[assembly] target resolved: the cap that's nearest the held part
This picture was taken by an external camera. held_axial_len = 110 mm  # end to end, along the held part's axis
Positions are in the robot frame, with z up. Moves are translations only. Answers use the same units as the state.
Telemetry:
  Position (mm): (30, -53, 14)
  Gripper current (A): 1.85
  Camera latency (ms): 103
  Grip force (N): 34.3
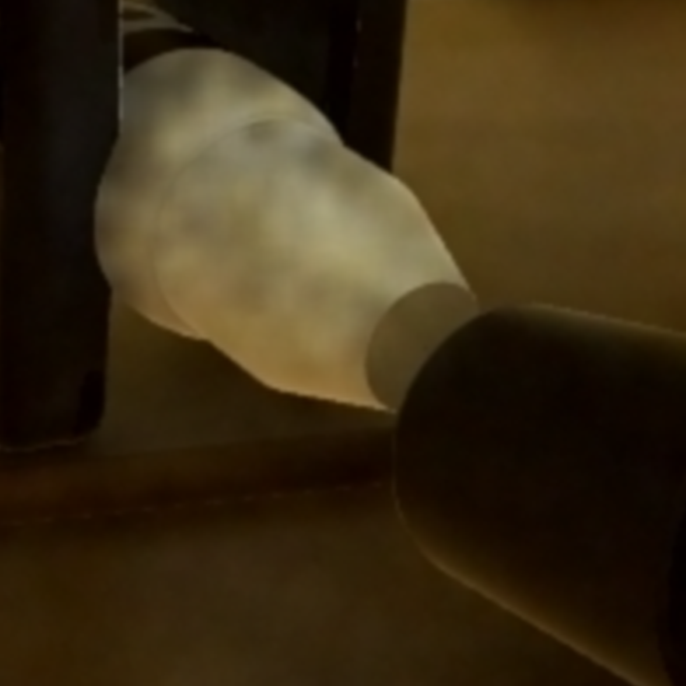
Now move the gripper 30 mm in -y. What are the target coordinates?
(30, -83, 14)
